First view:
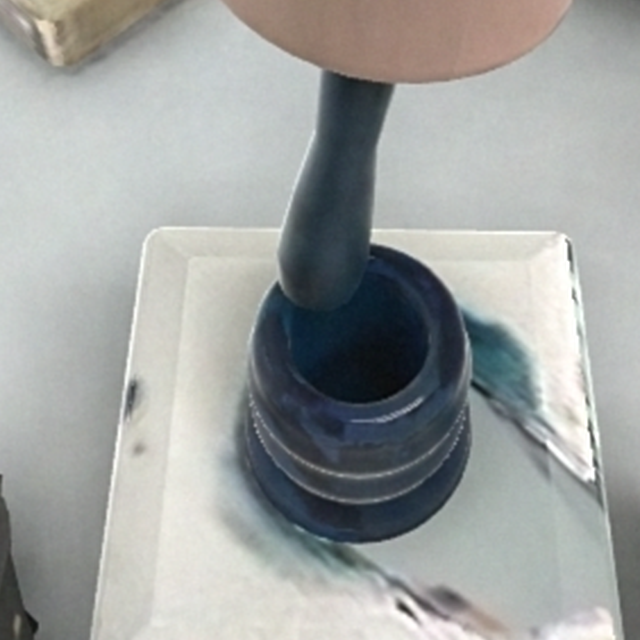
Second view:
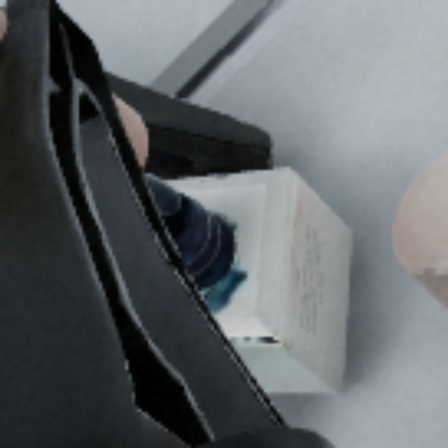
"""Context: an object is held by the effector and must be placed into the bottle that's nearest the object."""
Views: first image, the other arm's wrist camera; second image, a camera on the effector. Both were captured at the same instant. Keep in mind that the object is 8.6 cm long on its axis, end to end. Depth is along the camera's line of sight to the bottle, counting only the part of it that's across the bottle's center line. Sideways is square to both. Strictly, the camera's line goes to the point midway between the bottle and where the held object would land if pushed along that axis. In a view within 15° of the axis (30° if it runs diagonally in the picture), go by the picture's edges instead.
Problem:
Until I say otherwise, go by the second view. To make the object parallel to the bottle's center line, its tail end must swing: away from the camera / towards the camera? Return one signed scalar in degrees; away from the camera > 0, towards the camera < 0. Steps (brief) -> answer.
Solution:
Leading end at (171,204)
10 mm back along its center line: (143,185)
If it were straight, that would be at (139,177)
The difference has a component of 7.4 px towards the camera
At about 5.21 px/mm, that's 7.4 / 5.21 = 1.4 mm
Its tail end leans asin(1.4 / 10) = 8° that way, so its leading end points away from the camera
Answer: 8
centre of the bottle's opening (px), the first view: (359,328)
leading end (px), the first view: (316,286)
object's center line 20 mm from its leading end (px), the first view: (368,28)
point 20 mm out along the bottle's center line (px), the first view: (362,105)
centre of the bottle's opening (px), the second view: (161,222)
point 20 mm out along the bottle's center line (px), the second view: (96,167)
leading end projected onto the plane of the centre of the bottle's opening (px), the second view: (174,207)
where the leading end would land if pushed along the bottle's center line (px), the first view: (316,295)
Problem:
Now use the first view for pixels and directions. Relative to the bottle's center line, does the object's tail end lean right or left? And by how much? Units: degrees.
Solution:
right, 7 deg
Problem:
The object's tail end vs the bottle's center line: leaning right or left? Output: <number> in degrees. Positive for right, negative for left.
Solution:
7
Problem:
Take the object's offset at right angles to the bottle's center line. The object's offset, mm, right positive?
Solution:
-2.3 mm
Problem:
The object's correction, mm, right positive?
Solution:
2.3 mm
